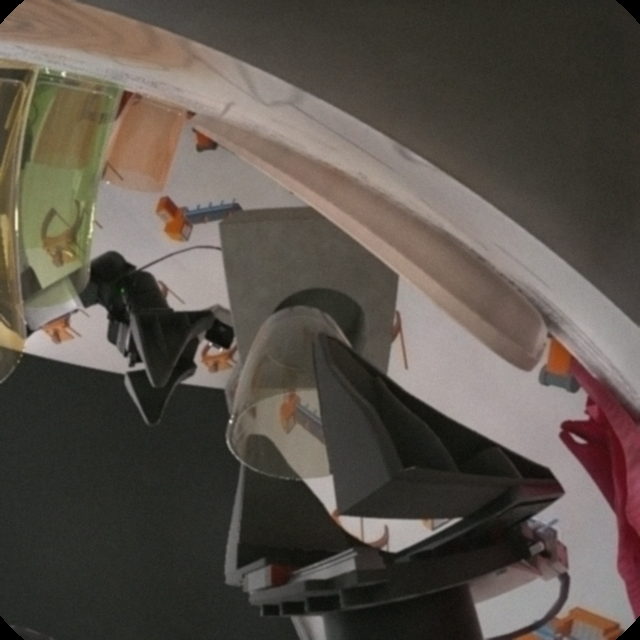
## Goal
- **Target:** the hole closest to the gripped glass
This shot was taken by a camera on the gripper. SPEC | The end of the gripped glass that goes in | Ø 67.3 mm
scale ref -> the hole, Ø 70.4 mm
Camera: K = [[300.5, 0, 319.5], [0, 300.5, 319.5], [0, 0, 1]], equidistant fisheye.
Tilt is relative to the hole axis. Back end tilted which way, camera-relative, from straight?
Away from the camera.
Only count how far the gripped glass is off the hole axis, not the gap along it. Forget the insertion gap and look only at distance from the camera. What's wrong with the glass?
Too close to the camera.
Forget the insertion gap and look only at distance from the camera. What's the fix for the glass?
Move it away from the camera.
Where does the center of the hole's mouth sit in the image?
(318, 334)
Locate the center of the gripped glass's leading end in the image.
(299, 341)
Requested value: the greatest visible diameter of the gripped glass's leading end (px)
83
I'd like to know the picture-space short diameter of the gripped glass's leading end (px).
67
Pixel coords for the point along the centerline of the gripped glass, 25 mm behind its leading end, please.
(301, 366)
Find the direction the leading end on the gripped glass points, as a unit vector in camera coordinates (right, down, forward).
[-0.09, -0.54, 0.84]
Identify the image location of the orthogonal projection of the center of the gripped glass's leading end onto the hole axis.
(318, 345)
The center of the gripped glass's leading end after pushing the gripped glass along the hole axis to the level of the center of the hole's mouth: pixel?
(300, 331)
